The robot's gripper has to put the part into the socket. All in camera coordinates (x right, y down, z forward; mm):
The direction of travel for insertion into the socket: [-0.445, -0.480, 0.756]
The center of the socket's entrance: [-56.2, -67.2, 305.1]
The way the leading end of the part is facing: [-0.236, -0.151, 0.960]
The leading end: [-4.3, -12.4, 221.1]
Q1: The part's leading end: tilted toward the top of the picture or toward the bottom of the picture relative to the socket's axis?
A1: Down
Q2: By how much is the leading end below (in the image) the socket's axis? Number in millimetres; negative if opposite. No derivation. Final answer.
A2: +1.3
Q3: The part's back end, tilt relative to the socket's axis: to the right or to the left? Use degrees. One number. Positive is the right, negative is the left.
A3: -11
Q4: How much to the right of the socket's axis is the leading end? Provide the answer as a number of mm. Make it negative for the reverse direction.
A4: +1.8
